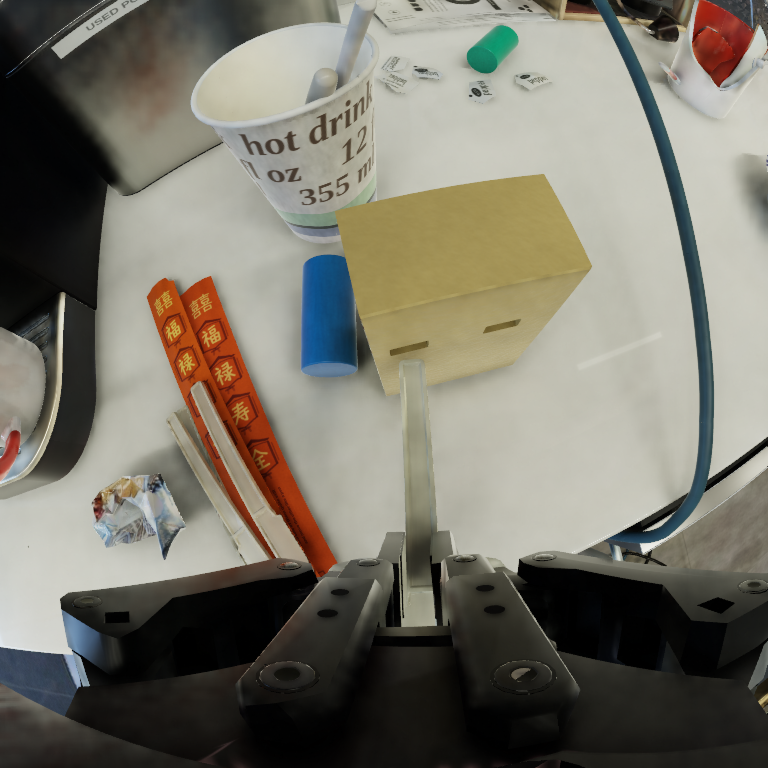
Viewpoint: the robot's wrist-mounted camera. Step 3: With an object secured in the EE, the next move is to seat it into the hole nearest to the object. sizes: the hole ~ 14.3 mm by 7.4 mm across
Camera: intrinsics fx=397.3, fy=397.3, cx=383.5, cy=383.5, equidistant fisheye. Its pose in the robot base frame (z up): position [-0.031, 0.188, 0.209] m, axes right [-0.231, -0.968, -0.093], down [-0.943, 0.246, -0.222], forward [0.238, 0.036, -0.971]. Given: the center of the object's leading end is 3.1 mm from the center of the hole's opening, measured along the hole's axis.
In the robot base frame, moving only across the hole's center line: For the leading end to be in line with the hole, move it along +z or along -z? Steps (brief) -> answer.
Move right ≈ 0.3 mm, along [0.00, -1.00, 0.05]
Move farther from the camera ≈ -4.8 mm, along [0.00, -0.05, -1.00]
z: 0.3 × 0.05 + -4.8 × -1.0 = 4.8 mm
Answer: +z
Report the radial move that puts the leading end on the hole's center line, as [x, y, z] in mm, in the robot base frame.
[0.0, -0.1, 4.8]
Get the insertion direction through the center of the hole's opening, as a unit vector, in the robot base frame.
[1.00, 0.00, 0.00]
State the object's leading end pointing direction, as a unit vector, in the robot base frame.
[0.98, -0.18, 0.00]
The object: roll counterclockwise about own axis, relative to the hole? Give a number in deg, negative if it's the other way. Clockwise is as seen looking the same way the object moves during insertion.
1
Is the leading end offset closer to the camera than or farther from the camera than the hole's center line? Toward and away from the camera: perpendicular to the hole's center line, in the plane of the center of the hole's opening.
Farther
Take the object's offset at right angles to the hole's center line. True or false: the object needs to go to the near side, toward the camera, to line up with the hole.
True
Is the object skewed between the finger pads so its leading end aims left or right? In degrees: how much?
1° left
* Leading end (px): (411, 360)
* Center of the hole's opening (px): (409, 348)
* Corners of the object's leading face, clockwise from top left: (398, 360), (424, 358), (424, 360), (398, 362)
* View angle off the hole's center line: 72°
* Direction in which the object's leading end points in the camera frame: [-0.05, -0.97, 0.23]
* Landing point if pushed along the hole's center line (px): (409, 352)
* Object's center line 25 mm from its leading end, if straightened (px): (428, 426)
